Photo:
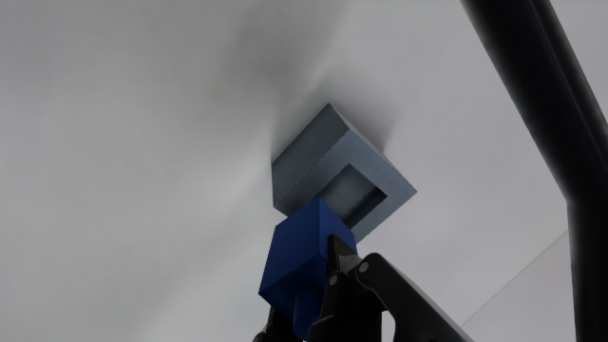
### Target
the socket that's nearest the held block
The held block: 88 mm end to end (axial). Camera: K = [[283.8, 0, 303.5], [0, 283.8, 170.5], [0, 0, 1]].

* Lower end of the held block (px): [314, 230]
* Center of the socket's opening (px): [347, 200]
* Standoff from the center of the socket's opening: 24 mm
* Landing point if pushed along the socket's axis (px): [310, 212]
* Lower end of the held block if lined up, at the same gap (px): [355, 217]
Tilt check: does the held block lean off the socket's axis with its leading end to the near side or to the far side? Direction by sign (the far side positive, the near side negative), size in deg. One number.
9
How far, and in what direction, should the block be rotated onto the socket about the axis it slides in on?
8 degrees counterclockwise
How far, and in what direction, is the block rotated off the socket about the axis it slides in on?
8 degrees clockwise
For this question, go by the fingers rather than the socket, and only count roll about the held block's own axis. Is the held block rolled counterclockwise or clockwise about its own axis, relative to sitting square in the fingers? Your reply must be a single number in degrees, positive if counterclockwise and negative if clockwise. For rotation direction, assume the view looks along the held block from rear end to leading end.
-8
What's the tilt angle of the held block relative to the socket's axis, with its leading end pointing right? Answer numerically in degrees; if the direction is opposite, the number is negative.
7
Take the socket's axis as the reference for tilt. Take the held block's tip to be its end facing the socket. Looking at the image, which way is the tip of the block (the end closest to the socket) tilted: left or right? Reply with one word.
right
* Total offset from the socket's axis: 34 mm
